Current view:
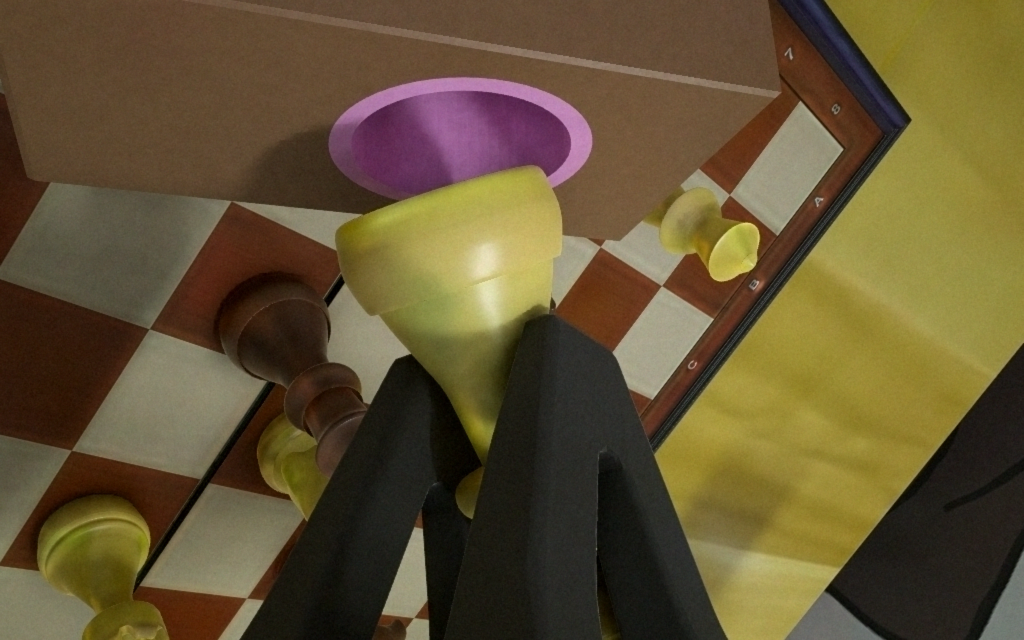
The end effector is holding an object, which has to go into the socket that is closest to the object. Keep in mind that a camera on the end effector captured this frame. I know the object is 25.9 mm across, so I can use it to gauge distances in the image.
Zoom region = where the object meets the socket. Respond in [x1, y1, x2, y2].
[110, 0, 740, 630]
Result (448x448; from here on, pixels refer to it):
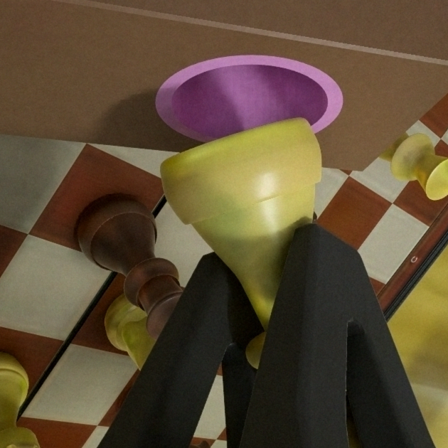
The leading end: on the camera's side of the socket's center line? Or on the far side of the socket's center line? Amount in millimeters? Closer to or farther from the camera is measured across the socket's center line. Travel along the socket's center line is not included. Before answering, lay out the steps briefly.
Leading end at (232, 140), socket at (249, 107)
Gap along the axis ≈ 8.3 mm
Pushed straight in, it lands at (231, 94)
Its miss has a component of 12.5 px towards the camera
Scale that way ≈ 2.97 px/mm
Offset = 12.5 / 2.97 = 4.2 mm
Answer: Camera's side, 4.2 mm
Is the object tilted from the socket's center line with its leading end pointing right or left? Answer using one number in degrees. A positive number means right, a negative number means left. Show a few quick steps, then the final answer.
Leading end at (232, 140)
20 mm back along its center line: (271, 258)
If it were straight, that would be at (234, 260)
The difference has a component of 36.9 px right
At about 6.4 px/mm, that's 36.9 / 6.4 = 5.8 mm
Its tail end leans asin(5.8 / 20) = 17° that way, so its leading end points left
Answer: -17
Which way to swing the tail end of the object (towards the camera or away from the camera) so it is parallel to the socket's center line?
Towards
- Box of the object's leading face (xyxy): [157, 115, 307, 164]
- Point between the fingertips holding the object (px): (279, 248)
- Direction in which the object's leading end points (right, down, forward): [-0.31, -0.95, -0.07]
